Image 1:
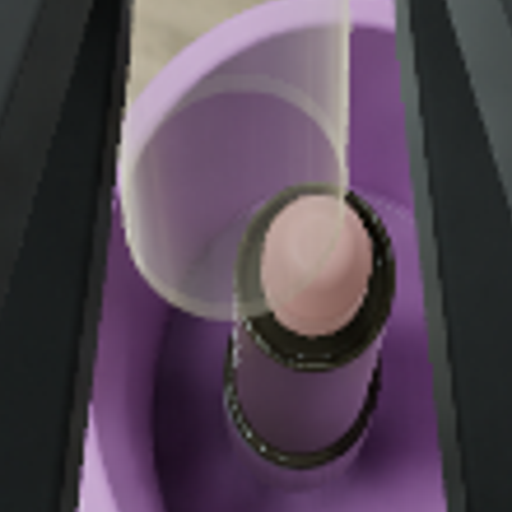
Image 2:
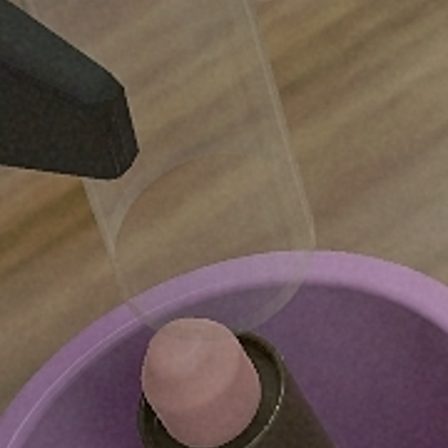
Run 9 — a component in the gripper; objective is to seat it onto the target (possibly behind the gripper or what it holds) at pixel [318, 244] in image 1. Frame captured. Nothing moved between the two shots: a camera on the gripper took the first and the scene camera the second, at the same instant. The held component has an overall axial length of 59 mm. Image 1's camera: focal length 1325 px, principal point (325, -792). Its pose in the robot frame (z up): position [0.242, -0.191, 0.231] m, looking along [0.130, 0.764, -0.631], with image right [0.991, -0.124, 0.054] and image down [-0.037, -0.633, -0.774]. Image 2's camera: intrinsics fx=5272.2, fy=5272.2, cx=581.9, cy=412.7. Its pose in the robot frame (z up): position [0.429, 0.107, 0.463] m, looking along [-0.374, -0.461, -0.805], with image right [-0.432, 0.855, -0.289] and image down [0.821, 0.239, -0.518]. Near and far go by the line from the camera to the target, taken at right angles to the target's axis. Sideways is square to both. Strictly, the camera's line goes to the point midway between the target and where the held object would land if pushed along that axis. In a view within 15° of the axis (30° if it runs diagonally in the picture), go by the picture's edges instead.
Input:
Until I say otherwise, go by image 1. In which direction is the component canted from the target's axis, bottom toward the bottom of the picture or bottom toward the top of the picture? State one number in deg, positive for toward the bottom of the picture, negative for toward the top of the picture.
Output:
13

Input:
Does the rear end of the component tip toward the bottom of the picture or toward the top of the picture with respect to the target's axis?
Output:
Up

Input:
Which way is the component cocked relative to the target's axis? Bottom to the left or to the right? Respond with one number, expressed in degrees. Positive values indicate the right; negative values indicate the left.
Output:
2

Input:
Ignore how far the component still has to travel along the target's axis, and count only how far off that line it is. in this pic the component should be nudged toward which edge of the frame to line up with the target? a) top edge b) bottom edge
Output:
b

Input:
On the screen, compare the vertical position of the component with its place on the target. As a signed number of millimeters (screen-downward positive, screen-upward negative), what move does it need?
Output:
+1.9 mm

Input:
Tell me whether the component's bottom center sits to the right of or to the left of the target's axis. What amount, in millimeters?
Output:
8.0 mm left

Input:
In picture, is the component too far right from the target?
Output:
No
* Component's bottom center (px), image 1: (235, 197)
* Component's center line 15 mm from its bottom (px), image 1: (234, 101)
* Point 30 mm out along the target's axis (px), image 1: (337, 139)
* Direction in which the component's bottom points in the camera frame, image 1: [-0.03, 0.89, 0.45]
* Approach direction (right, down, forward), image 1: [-0.05, 0.77, 0.63]
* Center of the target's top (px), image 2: (175, 343)
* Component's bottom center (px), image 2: (214, 246)
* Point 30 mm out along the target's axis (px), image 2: (58, 167)
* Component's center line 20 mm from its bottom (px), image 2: (179, 140)
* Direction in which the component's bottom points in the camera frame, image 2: [0.09, 0.45, 0.89]
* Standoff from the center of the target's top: 6.6 mm
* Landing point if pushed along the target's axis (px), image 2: (238, 284)
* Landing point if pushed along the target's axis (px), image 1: (235, 218)
